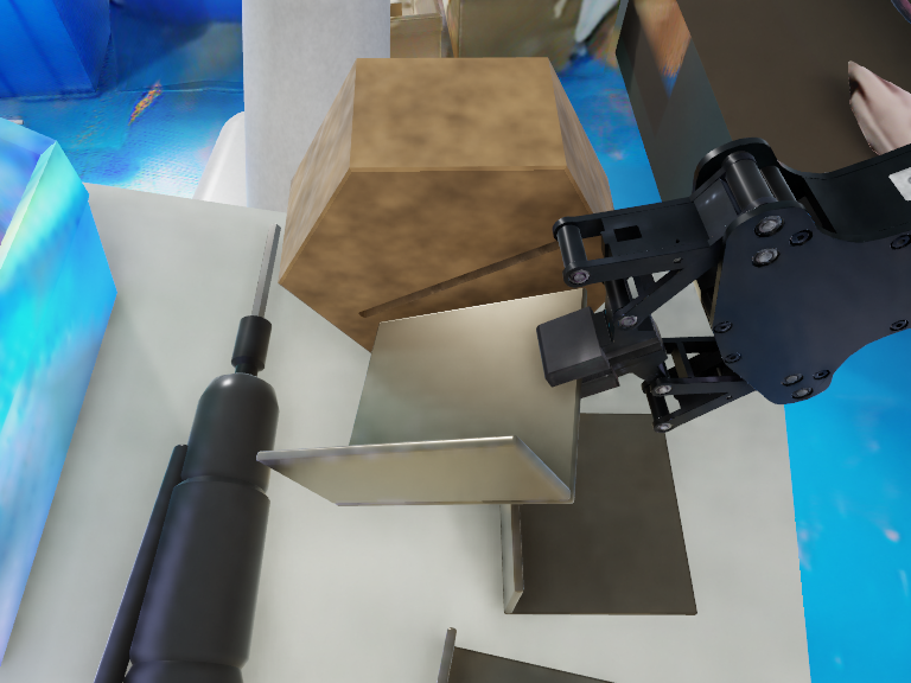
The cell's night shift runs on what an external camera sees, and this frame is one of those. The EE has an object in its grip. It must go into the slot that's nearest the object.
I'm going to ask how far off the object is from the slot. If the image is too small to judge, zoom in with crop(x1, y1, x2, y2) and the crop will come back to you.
crop(340, 180, 730, 570)
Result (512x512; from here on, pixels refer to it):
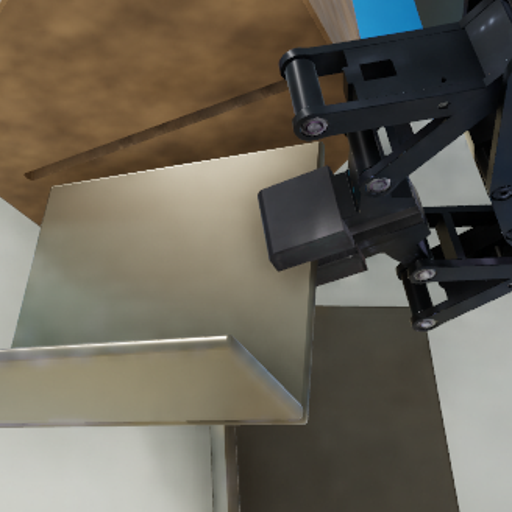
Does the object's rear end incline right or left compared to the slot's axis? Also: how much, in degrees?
left, 11 degrees
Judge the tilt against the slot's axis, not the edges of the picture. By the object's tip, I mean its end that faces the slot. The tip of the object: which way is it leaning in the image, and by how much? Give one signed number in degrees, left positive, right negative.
-11°
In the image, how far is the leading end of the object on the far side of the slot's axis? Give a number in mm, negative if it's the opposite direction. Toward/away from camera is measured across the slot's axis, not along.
0
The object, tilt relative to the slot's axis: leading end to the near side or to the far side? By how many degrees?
near side, 1 degree
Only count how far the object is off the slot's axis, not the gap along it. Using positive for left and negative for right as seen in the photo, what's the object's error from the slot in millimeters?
-7 mm
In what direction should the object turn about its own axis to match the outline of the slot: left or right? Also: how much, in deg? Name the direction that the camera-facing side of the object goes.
left, 1 degree
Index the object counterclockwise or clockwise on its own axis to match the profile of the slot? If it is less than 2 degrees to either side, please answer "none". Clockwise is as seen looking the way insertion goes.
none
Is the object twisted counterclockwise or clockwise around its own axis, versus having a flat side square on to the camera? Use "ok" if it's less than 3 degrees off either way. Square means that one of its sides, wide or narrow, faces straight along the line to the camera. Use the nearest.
counterclockwise
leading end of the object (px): (177, 166)
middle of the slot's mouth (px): (150, 133)
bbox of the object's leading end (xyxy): [52, 139, 322, 190]
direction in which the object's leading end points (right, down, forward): [0.15, -0.85, 0.50]
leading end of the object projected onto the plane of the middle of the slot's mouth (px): (175, 133)
